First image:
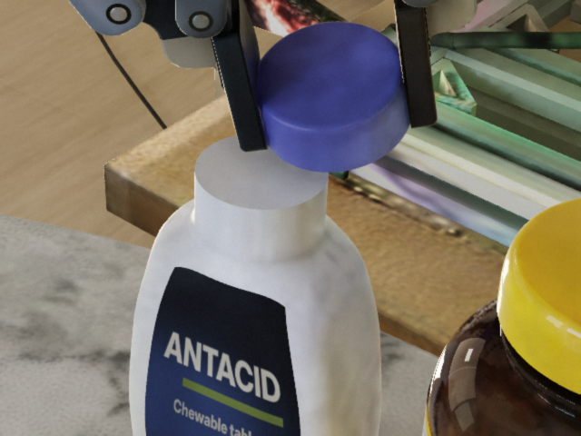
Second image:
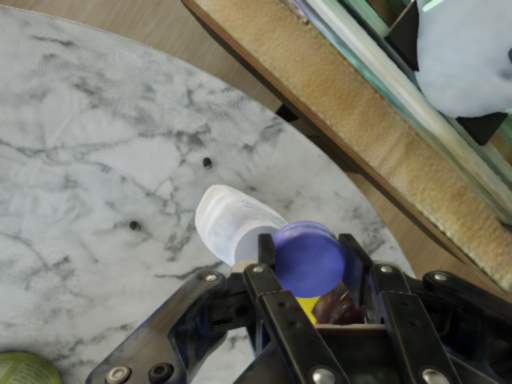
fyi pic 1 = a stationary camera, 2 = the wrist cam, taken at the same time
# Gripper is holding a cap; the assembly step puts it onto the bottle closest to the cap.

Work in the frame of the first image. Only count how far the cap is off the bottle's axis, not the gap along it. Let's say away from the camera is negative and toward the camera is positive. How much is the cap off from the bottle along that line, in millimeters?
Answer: -6 mm

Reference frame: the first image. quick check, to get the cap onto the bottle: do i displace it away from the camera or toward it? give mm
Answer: toward the camera, 6 mm

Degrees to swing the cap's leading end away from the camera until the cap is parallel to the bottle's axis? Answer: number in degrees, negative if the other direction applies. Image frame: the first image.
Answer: -15.6
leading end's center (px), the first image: (336,114)
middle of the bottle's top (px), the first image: (261,169)
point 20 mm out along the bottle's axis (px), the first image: (263,103)
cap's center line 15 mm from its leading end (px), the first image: (328,73)
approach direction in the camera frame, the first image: [-0.04, 0.81, 0.58]
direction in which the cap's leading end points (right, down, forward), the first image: [0.16, 0.62, 0.76]
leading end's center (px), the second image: (303,252)
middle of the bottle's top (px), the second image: (264,255)
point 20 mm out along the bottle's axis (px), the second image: (273,267)
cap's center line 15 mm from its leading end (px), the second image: (308,269)
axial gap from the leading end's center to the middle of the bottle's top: 14 mm
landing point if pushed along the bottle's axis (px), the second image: (294,244)
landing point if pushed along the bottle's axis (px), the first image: (333,161)
